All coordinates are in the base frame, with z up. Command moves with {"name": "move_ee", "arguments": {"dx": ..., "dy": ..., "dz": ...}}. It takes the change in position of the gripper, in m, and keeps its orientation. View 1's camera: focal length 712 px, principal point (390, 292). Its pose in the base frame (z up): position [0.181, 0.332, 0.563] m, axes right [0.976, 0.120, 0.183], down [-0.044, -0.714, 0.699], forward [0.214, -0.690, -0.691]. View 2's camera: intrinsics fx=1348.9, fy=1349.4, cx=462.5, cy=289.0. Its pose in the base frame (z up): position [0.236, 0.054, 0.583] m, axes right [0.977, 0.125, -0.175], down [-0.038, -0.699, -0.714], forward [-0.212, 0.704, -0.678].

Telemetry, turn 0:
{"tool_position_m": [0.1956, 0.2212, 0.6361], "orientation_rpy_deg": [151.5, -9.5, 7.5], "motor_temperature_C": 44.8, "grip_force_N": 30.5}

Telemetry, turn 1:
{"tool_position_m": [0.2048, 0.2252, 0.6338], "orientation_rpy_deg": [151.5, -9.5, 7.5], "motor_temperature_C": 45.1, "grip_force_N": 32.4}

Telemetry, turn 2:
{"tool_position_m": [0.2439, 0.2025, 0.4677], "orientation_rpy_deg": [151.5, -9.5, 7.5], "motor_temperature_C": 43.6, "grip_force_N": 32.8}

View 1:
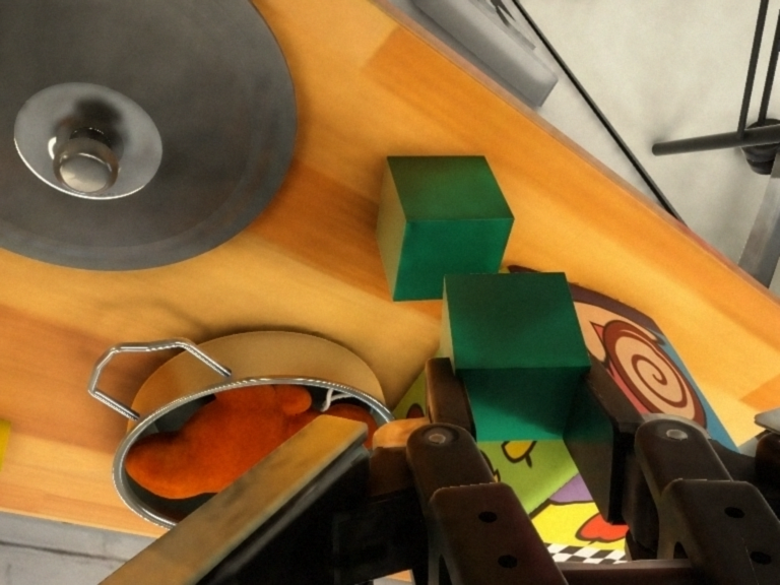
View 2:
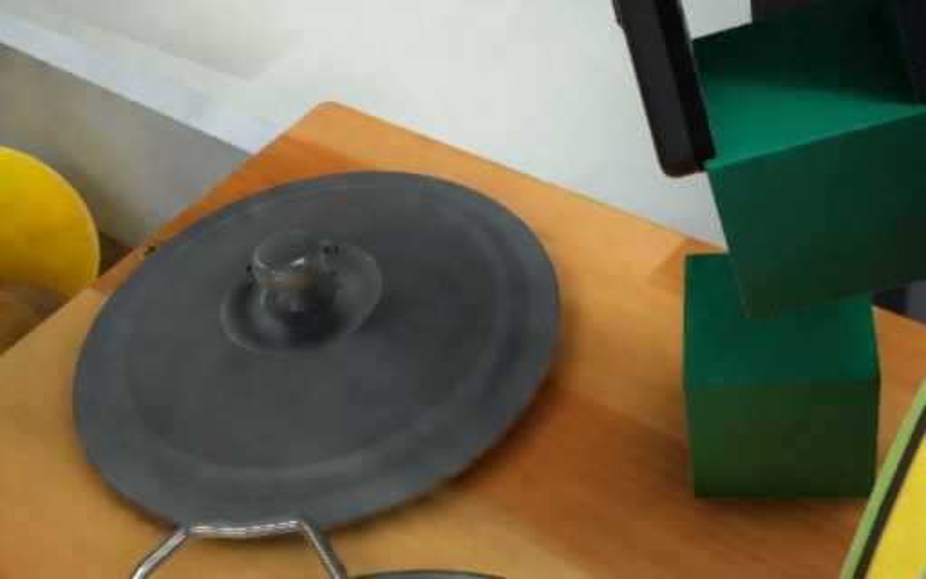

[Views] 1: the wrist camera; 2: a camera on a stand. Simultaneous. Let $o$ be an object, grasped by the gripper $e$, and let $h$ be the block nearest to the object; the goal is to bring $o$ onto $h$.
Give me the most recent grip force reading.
32.8 N

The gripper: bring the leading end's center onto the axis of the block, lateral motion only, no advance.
{"name": "move_ee", "arguments": {"dx": -0.0082, "dy": 0.0014, "dz": 0.0000}}

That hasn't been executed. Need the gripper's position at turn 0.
[0.1956, 0.2212, 0.6361]

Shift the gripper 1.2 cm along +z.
{"name": "move_ee", "arguments": {"dx": 0.0000, "dy": 0.0000, "dz": 0.0120}}
